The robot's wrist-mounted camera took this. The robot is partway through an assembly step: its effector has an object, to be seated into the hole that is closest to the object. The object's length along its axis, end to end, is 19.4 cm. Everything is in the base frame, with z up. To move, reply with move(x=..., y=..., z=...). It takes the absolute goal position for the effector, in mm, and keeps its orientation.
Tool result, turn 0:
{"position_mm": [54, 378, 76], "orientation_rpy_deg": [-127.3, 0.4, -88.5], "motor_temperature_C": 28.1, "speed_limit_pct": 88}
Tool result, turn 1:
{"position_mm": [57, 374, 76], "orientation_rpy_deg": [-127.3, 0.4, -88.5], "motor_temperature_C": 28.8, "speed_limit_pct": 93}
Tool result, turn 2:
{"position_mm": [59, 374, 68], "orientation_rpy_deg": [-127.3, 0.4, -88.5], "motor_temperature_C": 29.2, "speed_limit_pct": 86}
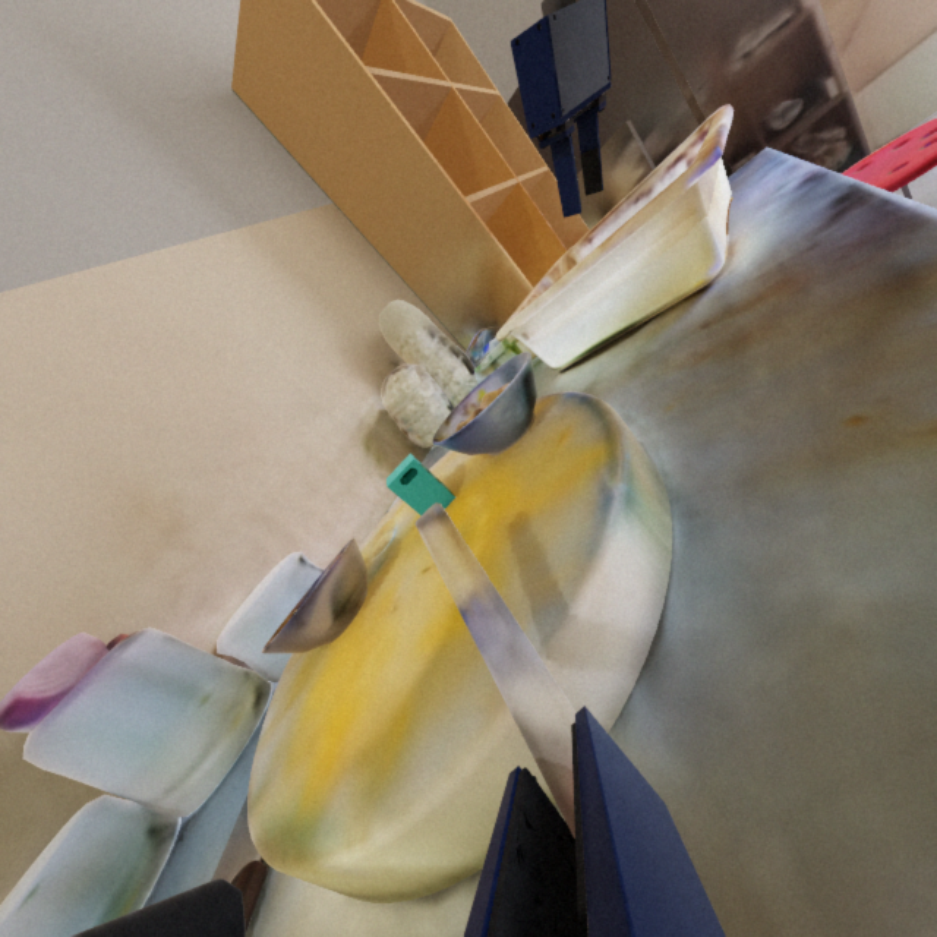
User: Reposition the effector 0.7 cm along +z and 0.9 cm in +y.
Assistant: move(x=59, y=383, z=75)

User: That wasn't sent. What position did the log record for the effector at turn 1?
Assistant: [57, 374, 76]
